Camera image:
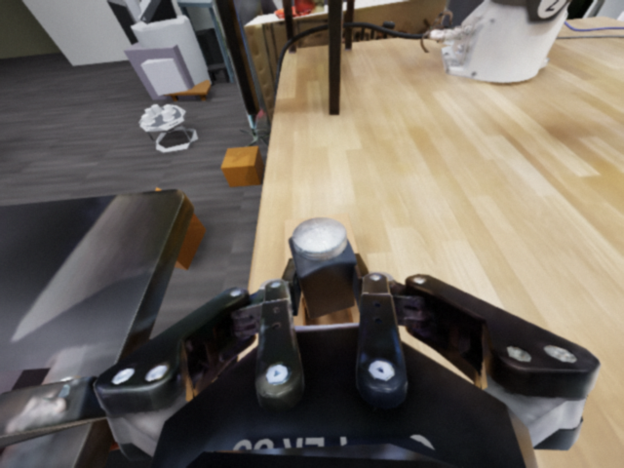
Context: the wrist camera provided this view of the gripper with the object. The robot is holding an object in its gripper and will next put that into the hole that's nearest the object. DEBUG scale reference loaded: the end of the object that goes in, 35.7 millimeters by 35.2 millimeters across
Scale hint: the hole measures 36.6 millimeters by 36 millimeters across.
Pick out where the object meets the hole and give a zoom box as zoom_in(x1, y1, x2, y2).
zoom_in(200, 200, 420, 420)
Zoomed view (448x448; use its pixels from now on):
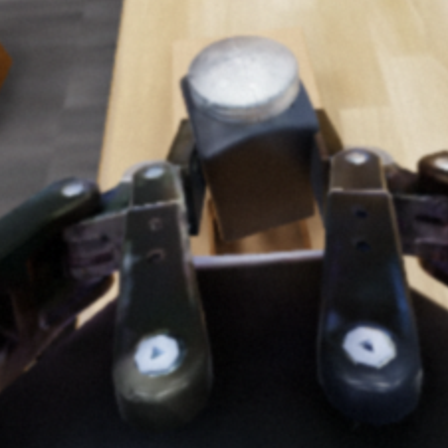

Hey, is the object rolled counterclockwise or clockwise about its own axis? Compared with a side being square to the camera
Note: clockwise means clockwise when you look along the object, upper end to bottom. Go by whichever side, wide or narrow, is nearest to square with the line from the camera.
Counterclockwise

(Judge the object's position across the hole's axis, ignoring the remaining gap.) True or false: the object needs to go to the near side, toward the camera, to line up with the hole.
True

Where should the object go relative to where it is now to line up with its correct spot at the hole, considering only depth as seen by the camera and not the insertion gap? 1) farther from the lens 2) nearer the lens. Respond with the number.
2

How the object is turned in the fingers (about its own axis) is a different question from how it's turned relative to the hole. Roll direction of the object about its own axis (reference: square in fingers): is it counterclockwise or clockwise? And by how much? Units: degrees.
15° counterclockwise

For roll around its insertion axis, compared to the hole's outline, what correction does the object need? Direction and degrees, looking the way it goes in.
Clockwise 11°

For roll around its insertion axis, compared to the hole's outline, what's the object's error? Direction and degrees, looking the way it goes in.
Counterclockwise 11°

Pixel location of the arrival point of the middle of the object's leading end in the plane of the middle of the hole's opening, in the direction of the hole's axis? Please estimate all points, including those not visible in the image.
(256, 192)

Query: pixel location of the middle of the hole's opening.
(259, 239)

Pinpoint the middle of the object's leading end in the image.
(255, 189)

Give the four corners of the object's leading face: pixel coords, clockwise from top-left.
(200, 165), (283, 141), (318, 216), (223, 246)

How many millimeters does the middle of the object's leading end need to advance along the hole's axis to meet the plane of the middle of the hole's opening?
3.5 mm

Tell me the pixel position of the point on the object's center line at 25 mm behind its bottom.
(252, 151)

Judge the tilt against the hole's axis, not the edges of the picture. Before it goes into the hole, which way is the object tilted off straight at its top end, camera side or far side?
Far side

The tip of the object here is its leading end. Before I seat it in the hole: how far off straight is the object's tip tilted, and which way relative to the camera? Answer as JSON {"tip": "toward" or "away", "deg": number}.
{"tip": "toward", "deg": 9}

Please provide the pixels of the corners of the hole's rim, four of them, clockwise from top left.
(206, 198), (299, 186), (319, 287), (213, 299)
